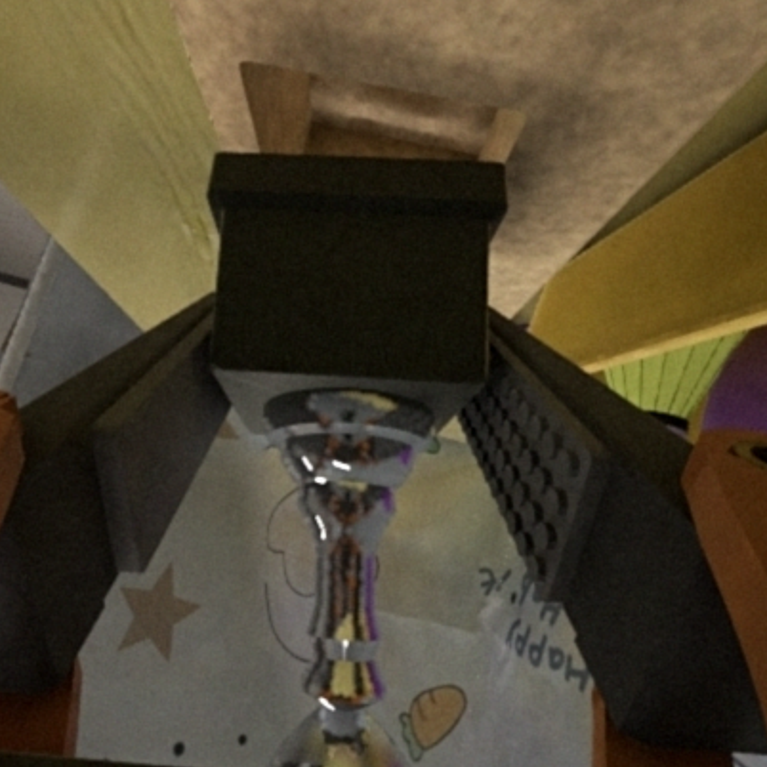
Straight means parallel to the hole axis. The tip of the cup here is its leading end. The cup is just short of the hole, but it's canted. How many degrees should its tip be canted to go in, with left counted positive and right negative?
-11°
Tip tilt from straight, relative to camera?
9° away from the camera.
